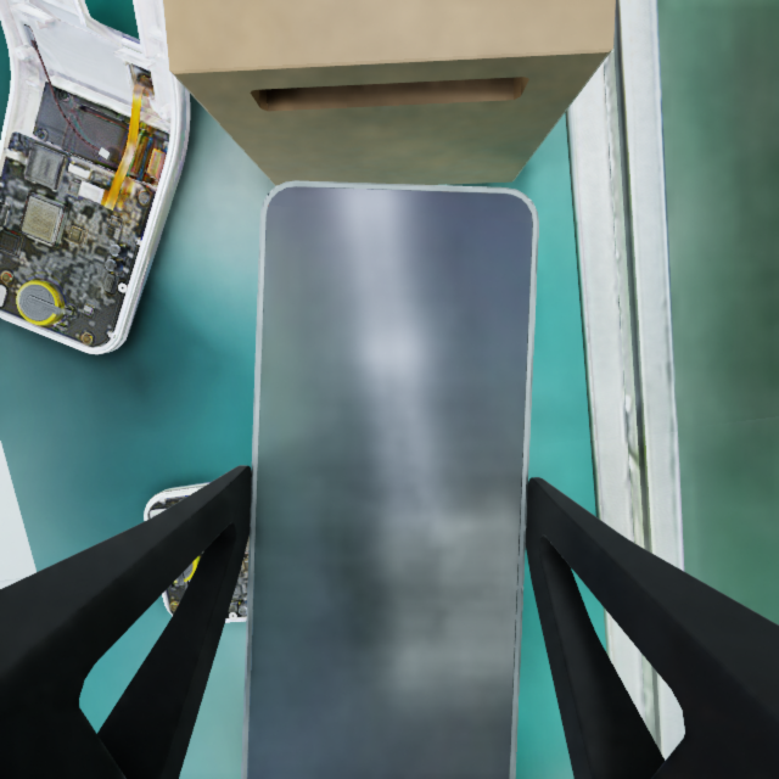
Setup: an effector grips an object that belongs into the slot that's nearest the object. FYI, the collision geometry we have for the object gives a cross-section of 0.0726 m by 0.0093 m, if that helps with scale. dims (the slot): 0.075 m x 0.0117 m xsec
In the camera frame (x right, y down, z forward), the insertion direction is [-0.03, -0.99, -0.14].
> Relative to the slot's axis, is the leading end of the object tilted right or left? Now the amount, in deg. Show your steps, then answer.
Leading end at (400, 190)
50 mm back along its center line: (393, 376)
If it were straight, that would be at (404, 375)
The difference has a component of 11.0 px left
At about 3.6 px/mm, that's 11.0 / 3.6 = 3.1 mm
Its back end leans asin(3.1 / 50) = 4° that way, so its leading end points right
=> Right, 4°
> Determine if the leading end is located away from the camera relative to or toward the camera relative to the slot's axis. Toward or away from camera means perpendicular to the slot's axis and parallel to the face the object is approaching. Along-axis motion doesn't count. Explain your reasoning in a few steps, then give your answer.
Leading end at (400, 190), slot at (388, 95)
Gap along the axis ≈ 27.7 mm
Pushed straight in, it lands at (397, 77)
Its miss has a component of 17.0 px toward the camera
Scale that way ≈ 2.05 px/mm
Offset = 17.0 / 2.05 = 8.3 mm
=> Toward
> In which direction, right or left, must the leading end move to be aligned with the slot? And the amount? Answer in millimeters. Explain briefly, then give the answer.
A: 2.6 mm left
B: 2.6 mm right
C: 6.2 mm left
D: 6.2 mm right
Leading end at (400, 190), slot at (388, 95)
Gap along the axis ≈ 27.7 mm
Pushed straight in, it lands at (397, 77)
Its miss has a component of 9.6 px right
Scale that way ≈ 3.72 px/mm
Offset = 9.6 / 3.72 = 2.6 mm
=> A
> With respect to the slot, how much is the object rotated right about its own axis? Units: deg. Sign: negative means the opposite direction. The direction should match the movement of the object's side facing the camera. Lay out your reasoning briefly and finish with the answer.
Across its leading end, its midline runs from (280, 186) to (520, 194)
Matched to the slot, that would run from (281, 187) to (521, 193)
So it's rolled about 1° right
=> 1
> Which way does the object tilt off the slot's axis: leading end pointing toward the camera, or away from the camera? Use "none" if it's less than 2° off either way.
Away
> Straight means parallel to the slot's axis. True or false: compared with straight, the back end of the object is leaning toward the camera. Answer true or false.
true
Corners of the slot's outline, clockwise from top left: (248, 90), (530, 76), (519, 99), (262, 111)
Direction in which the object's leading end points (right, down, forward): [0.04, -1.00, -0.01]
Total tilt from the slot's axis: 8°
